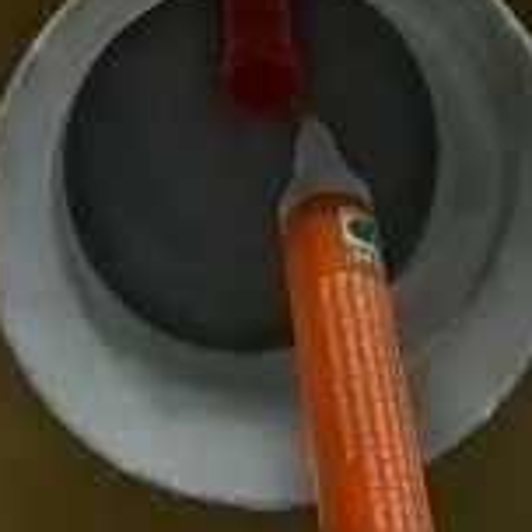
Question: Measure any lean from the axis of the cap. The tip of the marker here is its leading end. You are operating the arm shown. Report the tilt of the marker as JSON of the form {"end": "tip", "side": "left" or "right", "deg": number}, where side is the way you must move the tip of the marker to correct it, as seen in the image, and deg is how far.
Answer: {"end": "tip", "side": "right", "deg": 2}

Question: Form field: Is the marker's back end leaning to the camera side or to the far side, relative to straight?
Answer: The back end leans 9° to the camera side.

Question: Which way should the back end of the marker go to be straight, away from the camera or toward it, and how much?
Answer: Away from the camera, 9 degrees.

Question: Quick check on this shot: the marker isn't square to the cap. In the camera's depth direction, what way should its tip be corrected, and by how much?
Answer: Toward the camera, 9°

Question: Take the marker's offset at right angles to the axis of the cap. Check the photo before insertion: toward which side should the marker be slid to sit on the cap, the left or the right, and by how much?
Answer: The left, 8.6 mm

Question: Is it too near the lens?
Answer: No
